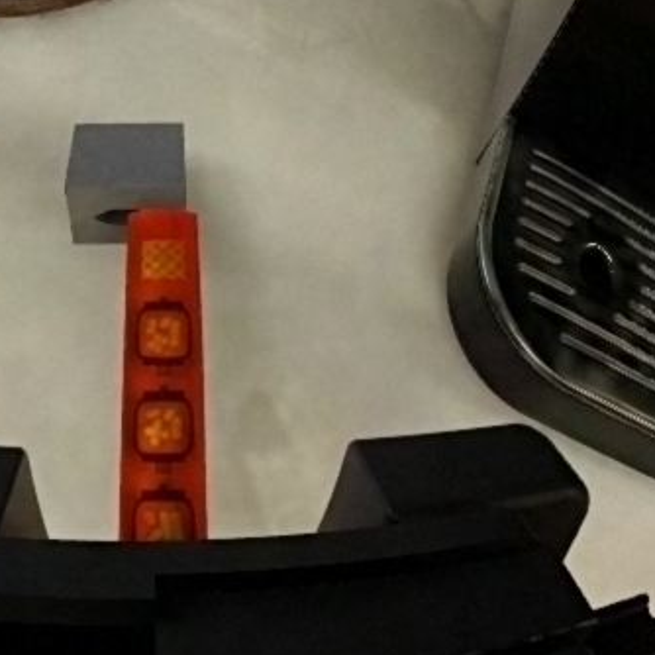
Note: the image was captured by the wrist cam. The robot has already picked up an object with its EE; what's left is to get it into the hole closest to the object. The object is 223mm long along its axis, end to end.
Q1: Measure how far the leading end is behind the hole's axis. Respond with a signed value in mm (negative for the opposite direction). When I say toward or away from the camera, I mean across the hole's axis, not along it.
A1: -9.6
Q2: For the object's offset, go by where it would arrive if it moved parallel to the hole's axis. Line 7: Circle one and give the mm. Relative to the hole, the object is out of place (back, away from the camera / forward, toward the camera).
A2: Forward, toward the camera, 9.6 mm
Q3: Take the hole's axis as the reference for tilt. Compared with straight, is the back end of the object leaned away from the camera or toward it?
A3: Away from the camera
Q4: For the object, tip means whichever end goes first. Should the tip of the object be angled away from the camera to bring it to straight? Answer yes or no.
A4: yes
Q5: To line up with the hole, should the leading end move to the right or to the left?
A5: Left
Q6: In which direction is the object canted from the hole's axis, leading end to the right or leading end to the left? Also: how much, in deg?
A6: Left, 0.6°
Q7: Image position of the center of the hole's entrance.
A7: [129, 217]
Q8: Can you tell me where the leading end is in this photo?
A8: [162, 212]
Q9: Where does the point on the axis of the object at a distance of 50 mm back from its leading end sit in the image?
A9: [163, 358]
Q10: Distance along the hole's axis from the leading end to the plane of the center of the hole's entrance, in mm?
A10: 7.3 mm
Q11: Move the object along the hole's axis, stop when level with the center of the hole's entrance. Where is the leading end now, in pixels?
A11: [162, 197]
